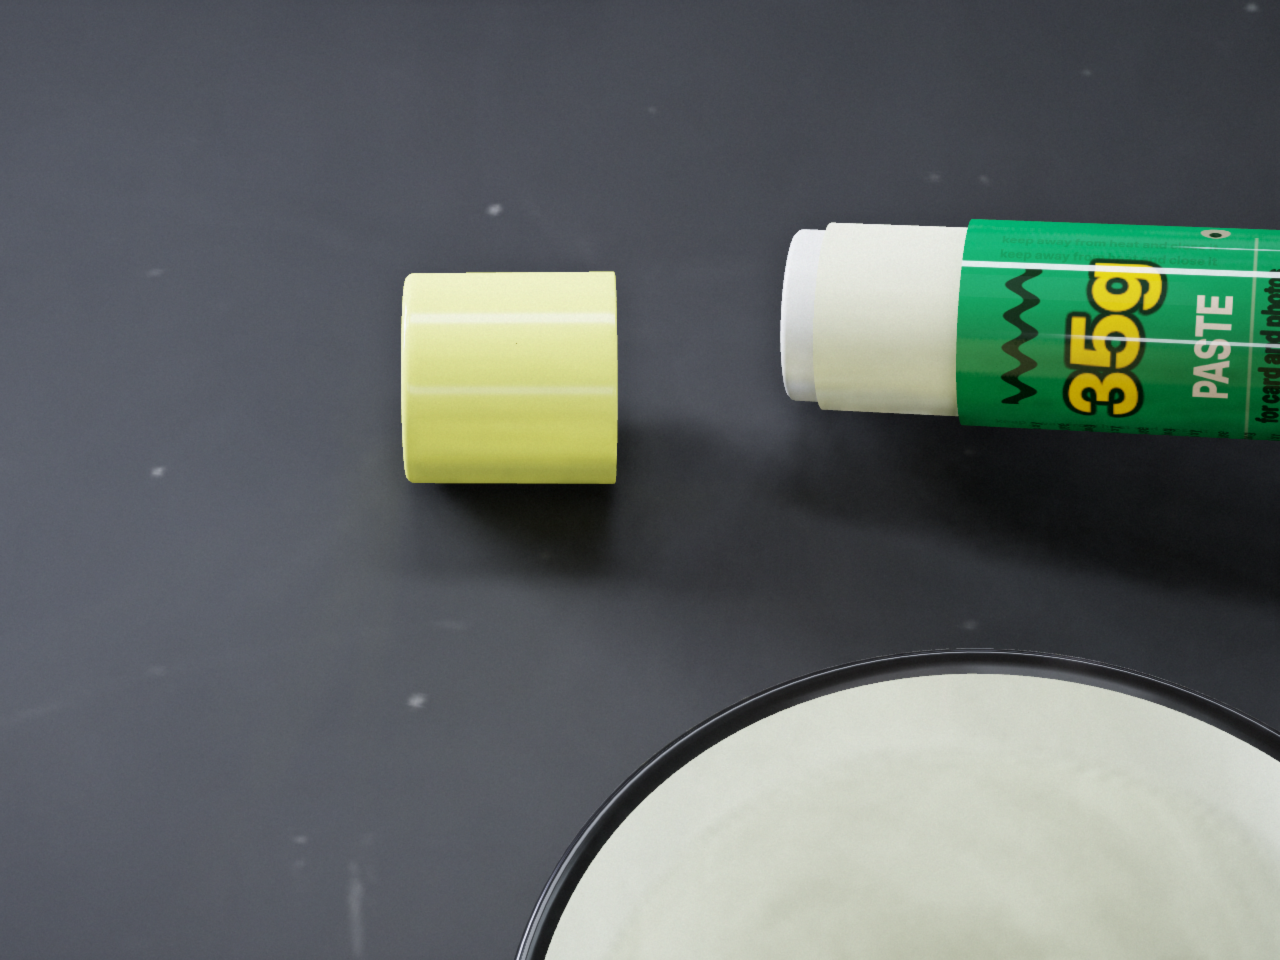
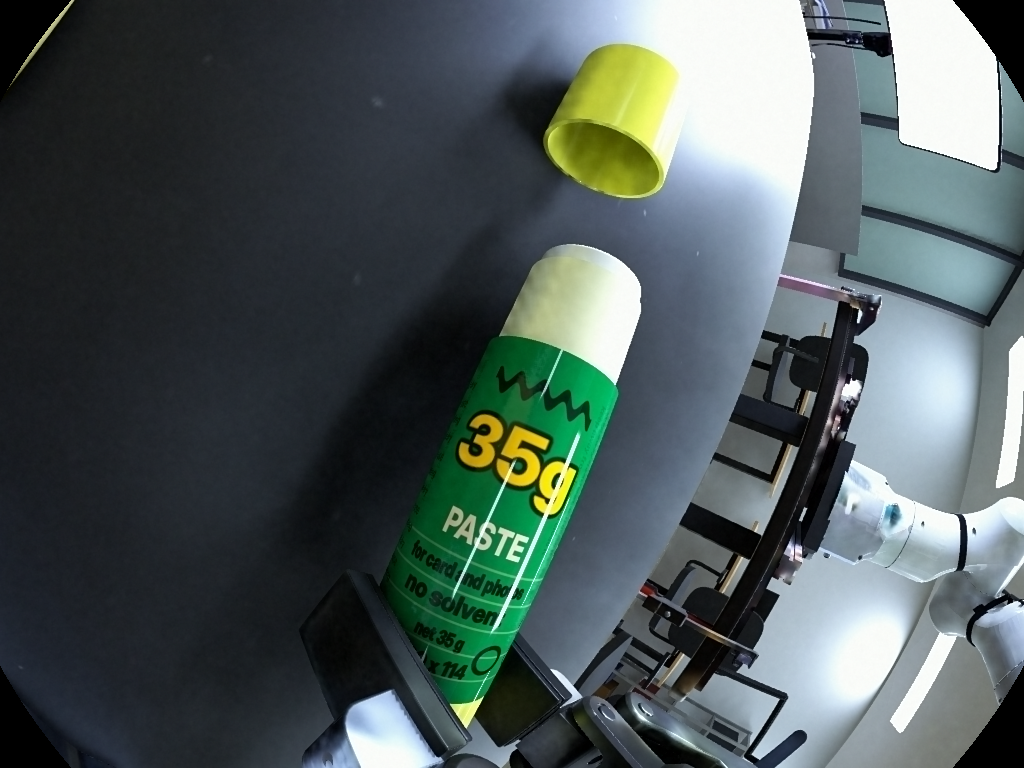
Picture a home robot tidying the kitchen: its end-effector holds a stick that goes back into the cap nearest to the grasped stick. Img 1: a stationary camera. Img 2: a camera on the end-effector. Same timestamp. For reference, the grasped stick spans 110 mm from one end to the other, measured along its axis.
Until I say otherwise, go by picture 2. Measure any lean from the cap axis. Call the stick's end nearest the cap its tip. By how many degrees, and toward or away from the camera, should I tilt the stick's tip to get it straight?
14 degrees, toward the camera.
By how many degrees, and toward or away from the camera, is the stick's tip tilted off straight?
14 degrees, away from the camera.
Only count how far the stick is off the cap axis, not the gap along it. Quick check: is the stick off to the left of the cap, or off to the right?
It's off to the right.
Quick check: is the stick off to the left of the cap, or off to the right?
It's off to the right.
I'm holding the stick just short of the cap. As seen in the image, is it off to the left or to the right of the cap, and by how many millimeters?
To the right, 7.8 mm
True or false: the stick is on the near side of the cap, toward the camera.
False
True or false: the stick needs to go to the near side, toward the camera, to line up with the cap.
True
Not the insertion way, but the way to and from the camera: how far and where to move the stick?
8.0 mm closer to the camera
